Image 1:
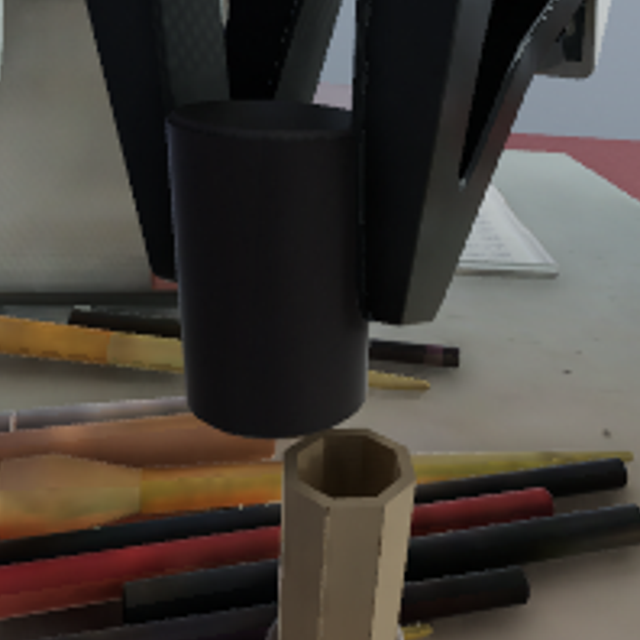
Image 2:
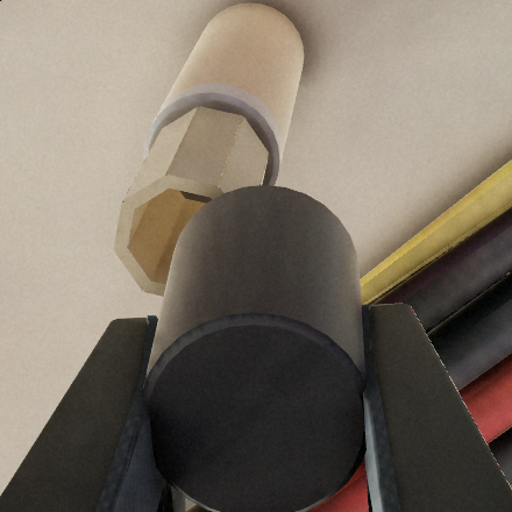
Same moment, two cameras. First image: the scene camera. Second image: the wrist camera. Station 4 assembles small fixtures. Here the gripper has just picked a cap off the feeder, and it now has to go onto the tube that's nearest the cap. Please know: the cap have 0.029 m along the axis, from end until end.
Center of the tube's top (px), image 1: (349, 465)
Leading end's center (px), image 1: (278, 396)
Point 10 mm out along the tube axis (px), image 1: (356, 382)
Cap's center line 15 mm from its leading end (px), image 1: (276, 261)
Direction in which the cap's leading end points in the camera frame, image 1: [-0.07, 0.91, 0.40]
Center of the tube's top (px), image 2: (179, 239)
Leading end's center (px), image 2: (265, 270)
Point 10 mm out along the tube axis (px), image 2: (164, 278)
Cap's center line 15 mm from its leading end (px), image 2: (260, 340)
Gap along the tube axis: 5 mm
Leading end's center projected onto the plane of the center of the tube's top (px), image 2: (269, 251)
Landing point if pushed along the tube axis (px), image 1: (277, 434)
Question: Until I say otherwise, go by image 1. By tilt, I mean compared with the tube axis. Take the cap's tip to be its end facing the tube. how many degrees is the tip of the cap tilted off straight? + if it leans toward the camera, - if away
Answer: +2.7°
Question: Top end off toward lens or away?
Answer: away
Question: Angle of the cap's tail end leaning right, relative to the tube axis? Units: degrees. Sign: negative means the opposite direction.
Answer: -2.3
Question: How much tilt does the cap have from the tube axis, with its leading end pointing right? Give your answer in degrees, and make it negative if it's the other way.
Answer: +2.3
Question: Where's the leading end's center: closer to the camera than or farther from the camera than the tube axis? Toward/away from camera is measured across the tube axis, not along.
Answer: Farther
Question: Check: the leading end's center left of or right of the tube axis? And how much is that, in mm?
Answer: 8 mm left
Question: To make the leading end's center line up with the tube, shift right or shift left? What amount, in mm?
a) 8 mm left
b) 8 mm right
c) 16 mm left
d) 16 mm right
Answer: b
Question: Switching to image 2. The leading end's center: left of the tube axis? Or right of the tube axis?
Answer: Right
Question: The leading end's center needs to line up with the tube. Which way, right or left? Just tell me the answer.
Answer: Left
